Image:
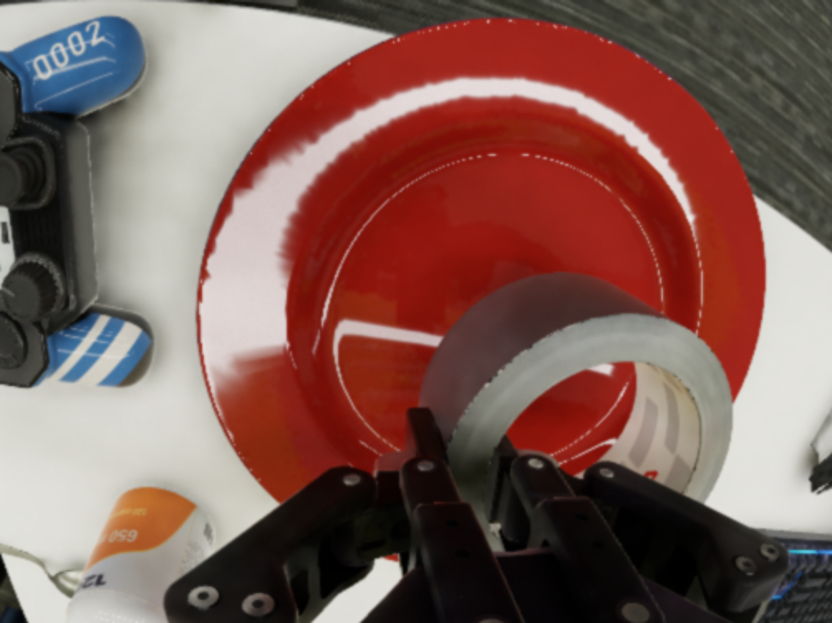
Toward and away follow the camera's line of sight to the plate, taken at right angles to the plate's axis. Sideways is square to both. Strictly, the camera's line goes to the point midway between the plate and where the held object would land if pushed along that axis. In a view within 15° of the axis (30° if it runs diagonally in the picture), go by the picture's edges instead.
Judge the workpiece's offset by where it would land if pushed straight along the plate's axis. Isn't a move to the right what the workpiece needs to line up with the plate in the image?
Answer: No
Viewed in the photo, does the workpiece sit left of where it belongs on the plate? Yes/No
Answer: No
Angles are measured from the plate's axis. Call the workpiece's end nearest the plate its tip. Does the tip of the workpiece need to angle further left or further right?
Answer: Further right
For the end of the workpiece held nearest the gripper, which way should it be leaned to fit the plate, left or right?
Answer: left
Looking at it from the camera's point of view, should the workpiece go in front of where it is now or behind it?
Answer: front
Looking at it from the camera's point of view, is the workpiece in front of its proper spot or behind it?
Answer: behind
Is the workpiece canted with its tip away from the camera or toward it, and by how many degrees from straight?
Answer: Tip away from the camera, 4°
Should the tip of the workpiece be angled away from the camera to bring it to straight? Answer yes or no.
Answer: no
